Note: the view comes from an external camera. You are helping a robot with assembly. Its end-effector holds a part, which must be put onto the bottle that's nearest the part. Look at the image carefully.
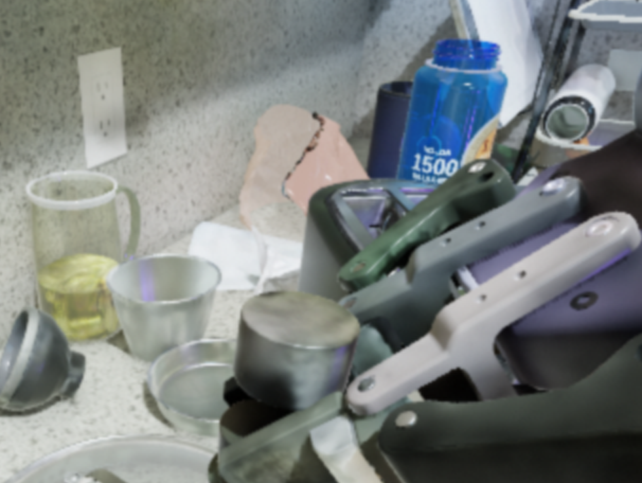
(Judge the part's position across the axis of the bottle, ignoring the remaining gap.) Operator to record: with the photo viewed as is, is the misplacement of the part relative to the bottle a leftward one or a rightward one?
Rightward
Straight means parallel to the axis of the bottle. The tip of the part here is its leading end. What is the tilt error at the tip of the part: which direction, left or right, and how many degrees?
Left, 5°
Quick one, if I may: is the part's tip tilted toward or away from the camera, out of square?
Toward
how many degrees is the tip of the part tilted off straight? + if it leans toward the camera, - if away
+3°
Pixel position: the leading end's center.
(288, 379)
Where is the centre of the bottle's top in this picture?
(263, 425)
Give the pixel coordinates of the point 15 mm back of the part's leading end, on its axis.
(297, 330)
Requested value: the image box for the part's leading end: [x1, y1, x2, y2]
[232, 350, 344, 412]
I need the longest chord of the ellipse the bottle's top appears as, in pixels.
89 px
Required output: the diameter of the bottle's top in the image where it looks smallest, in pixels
56 px
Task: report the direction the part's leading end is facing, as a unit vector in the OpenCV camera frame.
[-0.10, 0.85, 0.51]
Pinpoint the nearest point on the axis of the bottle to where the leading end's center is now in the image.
(266, 380)
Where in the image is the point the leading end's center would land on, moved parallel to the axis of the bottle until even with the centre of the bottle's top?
(283, 423)
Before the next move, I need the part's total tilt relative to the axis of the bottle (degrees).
6°
